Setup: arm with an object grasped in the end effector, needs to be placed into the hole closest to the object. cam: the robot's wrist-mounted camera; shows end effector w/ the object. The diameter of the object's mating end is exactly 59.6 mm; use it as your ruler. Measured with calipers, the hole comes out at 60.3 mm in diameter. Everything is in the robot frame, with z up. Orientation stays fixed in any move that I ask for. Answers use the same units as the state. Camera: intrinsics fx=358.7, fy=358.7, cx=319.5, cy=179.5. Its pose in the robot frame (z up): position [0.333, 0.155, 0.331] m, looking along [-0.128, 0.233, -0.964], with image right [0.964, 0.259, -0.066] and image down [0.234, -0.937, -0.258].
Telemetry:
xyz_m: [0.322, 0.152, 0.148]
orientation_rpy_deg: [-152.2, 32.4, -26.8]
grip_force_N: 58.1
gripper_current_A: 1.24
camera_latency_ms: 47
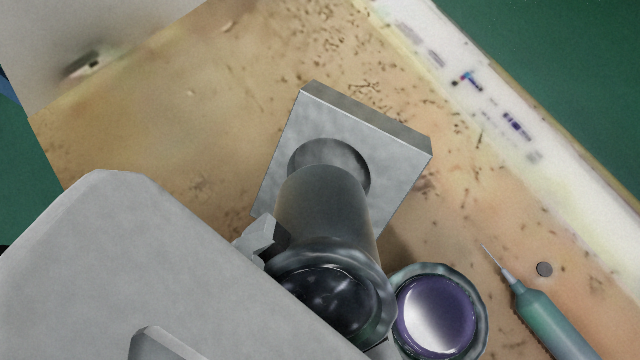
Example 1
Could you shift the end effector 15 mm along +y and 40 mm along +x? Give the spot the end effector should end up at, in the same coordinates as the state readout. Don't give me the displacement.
[0.362, 0.167, 0.148]
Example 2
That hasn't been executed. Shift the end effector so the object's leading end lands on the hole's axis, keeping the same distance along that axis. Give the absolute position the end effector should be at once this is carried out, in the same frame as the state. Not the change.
[0.321, 0.159, 0.154]
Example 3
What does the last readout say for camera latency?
47 ms
